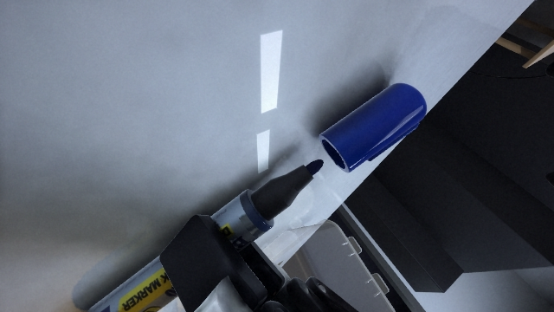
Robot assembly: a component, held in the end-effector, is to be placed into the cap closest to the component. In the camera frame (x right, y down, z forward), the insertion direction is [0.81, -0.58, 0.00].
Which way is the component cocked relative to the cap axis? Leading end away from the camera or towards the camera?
towards
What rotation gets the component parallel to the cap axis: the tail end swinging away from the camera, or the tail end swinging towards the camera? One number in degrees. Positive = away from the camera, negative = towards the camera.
-4
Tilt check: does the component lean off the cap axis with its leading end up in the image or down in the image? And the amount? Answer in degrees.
1° up
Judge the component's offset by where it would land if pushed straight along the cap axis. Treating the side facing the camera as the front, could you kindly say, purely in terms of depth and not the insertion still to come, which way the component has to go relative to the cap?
Toward the front
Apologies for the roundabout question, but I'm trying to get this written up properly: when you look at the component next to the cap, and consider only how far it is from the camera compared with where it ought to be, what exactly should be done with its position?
Move it closer to the camera
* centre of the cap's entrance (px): [333, 154]
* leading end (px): [323, 160]
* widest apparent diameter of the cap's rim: 37 px
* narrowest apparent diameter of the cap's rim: 8 px
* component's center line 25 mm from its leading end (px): [272, 198]
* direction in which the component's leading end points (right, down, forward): [0.79, -0.61, -0.08]
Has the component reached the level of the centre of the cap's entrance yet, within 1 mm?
no
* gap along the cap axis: 3.9 mm
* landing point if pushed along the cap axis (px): [331, 154]
